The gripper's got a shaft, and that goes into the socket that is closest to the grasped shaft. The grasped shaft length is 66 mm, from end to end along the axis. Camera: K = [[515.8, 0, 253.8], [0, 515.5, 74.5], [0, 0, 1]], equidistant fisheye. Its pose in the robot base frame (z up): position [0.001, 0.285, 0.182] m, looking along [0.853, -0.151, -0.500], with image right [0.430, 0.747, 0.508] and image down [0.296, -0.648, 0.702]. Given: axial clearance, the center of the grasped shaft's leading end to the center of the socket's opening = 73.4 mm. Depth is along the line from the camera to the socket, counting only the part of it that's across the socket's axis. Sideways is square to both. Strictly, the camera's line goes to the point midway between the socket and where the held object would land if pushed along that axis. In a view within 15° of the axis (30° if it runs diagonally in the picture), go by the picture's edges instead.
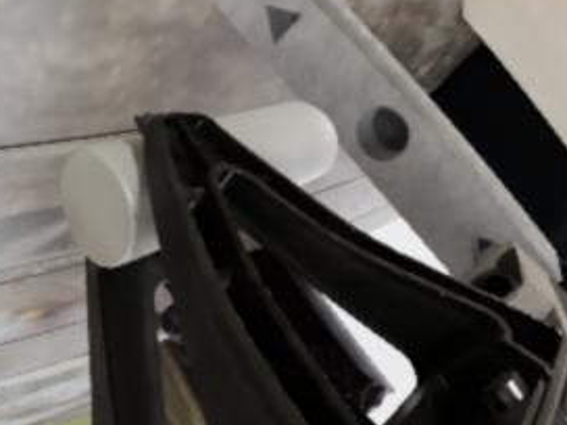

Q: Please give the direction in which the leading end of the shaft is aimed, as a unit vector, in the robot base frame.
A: [0.93, 0.32, -0.17]

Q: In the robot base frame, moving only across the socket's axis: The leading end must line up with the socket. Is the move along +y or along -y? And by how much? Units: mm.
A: 2 mm -y

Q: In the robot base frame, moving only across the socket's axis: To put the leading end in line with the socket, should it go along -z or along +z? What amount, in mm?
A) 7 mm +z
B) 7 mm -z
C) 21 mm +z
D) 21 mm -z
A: A

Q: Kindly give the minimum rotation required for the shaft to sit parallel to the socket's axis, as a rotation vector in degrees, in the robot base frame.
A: [-2, 2, -6]

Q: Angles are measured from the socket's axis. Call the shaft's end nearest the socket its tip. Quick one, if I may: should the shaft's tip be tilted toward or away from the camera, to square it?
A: Away

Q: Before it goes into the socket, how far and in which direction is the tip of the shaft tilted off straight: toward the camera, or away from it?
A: 6.3° toward the camera
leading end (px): (303, 139)
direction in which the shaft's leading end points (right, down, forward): [0.55, -0.05, 0.83]
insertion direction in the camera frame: [0.47, -0.01, 0.88]
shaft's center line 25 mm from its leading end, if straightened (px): (257, 154)
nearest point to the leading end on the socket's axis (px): (312, 166)
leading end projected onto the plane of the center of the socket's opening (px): (375, 115)
